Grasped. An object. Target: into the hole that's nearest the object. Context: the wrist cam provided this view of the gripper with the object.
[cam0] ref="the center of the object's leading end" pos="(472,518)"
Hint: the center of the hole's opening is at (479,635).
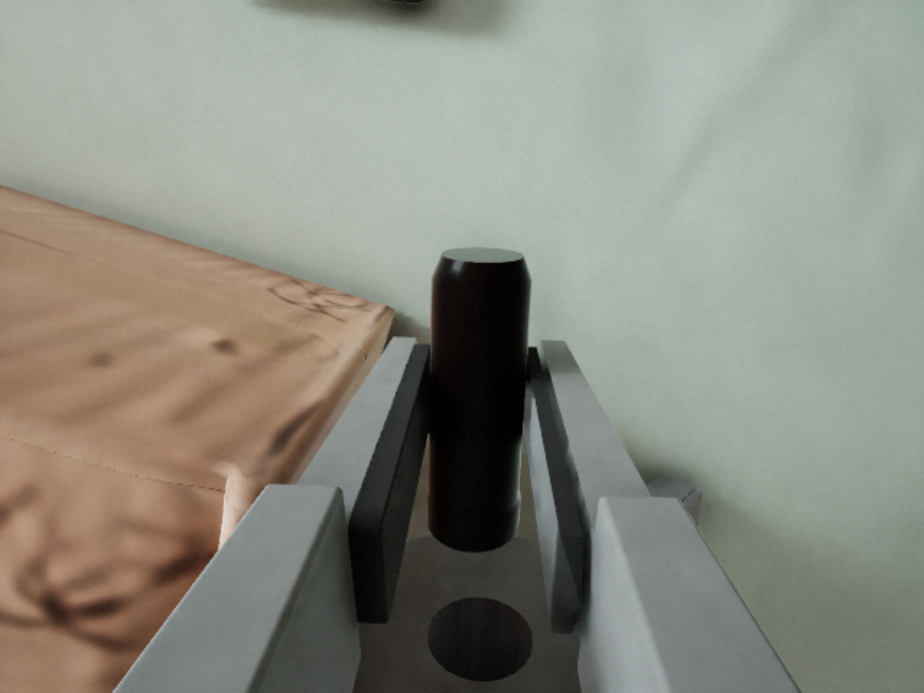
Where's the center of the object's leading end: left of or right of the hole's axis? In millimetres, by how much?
left, 2.2 mm
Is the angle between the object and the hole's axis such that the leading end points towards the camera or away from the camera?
away
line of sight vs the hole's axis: 47°
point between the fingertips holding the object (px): (477,375)
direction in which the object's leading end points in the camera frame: [-0.02, 0.93, 0.36]
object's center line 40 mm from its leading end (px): (480,301)
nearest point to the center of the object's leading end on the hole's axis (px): (484,519)
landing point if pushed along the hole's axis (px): (468,633)
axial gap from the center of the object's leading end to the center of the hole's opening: 24.3 mm
